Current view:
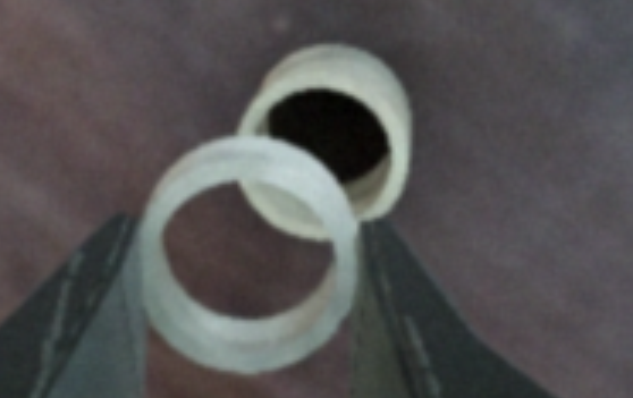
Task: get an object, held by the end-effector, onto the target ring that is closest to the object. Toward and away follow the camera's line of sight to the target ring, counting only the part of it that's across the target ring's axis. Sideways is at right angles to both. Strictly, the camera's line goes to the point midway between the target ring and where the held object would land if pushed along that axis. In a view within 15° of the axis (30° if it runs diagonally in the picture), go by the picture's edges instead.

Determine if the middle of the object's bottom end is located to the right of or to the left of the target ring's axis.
left
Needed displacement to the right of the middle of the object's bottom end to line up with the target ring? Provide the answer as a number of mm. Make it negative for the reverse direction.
4.2
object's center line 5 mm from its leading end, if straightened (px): [242, 254]
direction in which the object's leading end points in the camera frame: [-0.01, -0.28, 0.96]
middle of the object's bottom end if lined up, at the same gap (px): [291, 245]
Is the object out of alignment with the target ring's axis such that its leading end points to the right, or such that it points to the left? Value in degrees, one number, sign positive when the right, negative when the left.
-4.7
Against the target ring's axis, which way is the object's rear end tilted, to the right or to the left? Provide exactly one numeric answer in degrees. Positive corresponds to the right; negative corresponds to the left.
4.7
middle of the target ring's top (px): [320, 157]
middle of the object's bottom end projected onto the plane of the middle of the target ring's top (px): [285, 152]
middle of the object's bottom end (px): [249, 238]
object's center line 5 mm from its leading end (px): [247, 254]
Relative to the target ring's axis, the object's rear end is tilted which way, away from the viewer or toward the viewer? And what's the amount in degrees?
2.2 degrees toward
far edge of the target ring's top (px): [291, 235]
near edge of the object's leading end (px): [284, 141]
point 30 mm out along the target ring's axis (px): [296, 230]
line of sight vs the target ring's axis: 15.3 degrees
